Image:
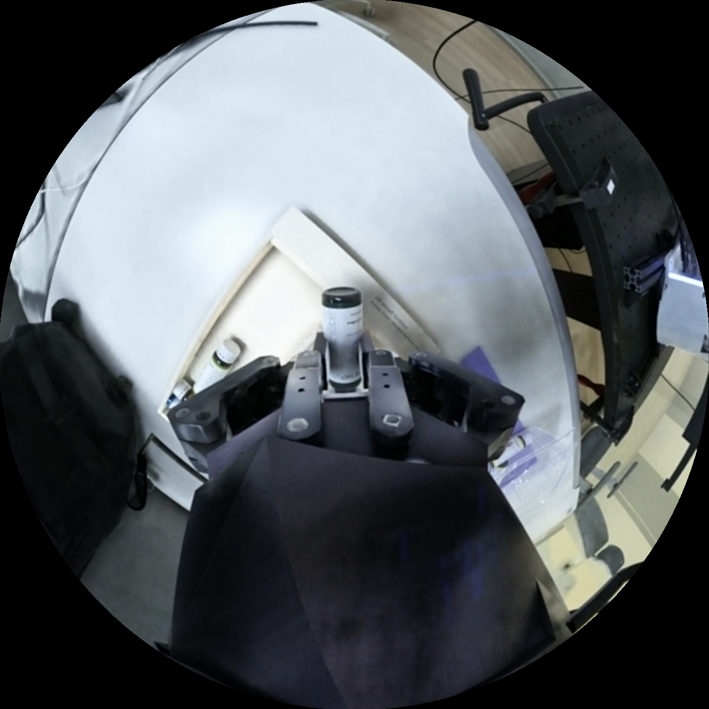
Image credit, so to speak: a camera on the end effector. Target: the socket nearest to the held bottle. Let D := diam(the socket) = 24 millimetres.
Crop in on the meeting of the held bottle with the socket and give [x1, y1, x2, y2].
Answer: [250, 250, 420, 420]
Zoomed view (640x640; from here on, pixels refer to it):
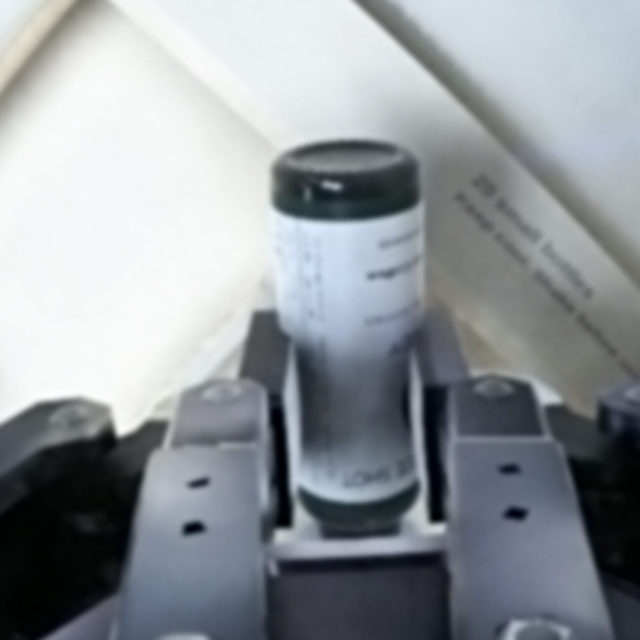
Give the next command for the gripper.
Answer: Swing the held bottle's rear end 7° away from the viewer, pivoting on its leading end. Move the held bottle 2 mm toward the viewer. Then slide it straight in.
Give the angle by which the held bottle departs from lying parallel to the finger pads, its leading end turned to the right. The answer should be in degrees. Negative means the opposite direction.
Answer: 0
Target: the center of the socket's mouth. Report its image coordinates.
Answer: (359, 541)
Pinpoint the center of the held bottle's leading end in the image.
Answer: (360, 524)
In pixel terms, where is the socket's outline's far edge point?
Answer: (358, 509)
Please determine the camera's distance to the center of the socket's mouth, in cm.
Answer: 17.4 cm
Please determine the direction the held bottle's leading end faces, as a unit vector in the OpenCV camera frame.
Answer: [0.02, 0.87, 0.49]
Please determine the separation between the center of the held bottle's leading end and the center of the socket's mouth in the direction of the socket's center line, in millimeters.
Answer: 3
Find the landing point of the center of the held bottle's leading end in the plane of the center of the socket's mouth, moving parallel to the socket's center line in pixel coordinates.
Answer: (360, 536)
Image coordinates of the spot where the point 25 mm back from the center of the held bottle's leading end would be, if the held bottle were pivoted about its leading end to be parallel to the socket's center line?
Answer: (355, 401)
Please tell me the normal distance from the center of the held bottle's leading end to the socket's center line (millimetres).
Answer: 2
